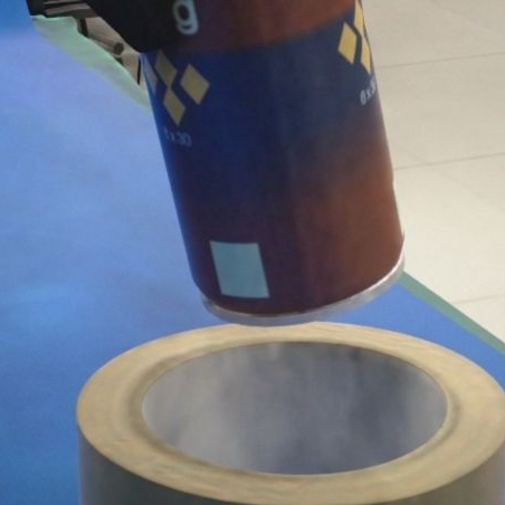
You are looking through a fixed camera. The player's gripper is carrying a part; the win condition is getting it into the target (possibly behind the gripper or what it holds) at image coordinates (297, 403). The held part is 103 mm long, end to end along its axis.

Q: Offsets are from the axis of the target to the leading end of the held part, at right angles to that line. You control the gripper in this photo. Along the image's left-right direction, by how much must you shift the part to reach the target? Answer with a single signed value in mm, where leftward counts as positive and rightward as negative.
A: +1 mm
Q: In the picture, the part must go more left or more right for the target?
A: More left
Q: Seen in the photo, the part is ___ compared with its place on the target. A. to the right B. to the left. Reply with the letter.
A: A
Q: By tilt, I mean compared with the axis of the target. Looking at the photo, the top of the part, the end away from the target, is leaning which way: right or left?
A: left
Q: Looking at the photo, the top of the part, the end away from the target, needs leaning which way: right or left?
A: right
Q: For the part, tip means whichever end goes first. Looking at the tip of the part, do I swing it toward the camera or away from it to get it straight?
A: Toward
